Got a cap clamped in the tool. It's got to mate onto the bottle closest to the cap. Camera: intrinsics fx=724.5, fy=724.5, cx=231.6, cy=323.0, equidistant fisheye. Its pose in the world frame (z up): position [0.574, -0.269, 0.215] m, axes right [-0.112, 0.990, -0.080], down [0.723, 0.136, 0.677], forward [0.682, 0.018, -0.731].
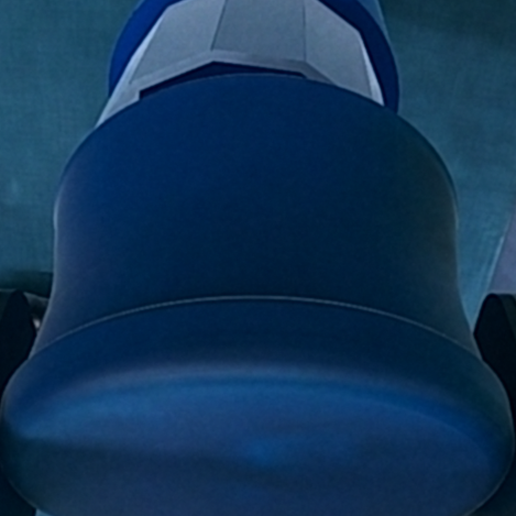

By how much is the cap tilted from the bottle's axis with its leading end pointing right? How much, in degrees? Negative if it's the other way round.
-4

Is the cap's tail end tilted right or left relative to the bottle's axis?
right

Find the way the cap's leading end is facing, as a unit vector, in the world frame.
[-0.22, -0.08, -0.97]

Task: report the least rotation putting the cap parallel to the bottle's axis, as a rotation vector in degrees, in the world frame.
[5, -13, 0]

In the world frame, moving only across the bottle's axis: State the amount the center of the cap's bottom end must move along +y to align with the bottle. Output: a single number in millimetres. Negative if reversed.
-2.5

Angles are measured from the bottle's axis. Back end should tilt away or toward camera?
toward

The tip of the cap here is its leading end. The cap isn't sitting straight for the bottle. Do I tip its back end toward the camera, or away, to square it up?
Toward

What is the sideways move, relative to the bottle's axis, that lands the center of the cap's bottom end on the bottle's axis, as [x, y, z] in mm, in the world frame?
[0.0, -2.5, 0.0]

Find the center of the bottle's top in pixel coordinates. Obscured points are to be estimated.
[239, 199]

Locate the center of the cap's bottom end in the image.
[255, 233]

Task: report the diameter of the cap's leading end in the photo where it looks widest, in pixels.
401

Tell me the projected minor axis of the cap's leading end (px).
271

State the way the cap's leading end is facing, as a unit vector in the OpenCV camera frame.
[0.02, -0.83, 0.56]

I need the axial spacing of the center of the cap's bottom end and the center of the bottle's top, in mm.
6.8

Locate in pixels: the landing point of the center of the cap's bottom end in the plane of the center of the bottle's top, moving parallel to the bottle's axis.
[258, 202]

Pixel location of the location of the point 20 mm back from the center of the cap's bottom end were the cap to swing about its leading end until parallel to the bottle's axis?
[244, 356]

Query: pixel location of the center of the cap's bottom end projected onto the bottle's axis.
[235, 231]
